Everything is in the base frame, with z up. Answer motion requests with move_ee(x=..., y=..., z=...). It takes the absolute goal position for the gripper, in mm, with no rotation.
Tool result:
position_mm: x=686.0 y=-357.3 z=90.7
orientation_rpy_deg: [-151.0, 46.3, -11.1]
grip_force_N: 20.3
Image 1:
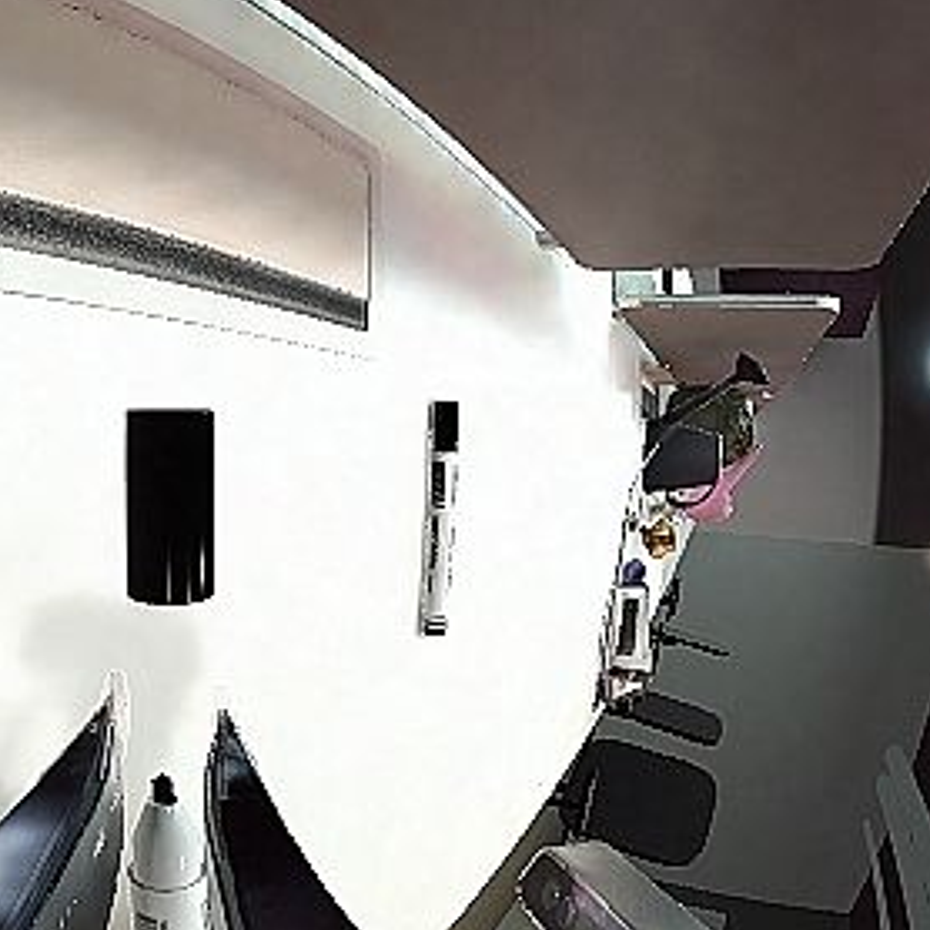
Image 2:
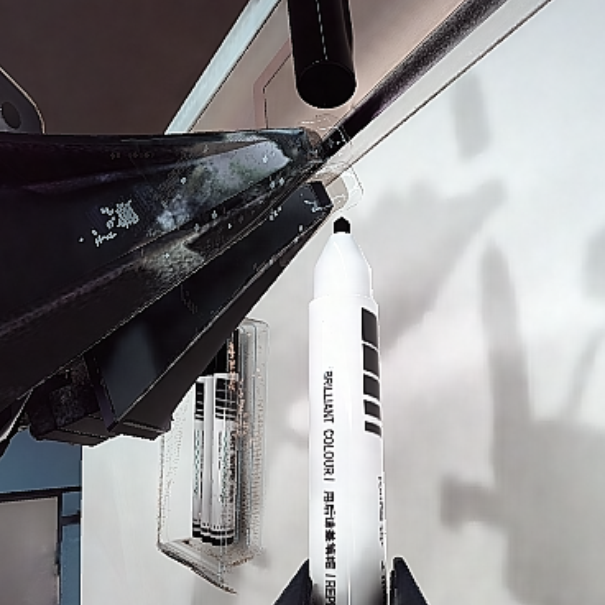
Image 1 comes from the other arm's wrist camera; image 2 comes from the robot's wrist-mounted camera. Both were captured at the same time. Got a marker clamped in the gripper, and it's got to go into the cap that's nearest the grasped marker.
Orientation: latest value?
[-151.0, 46.3, -11.1]
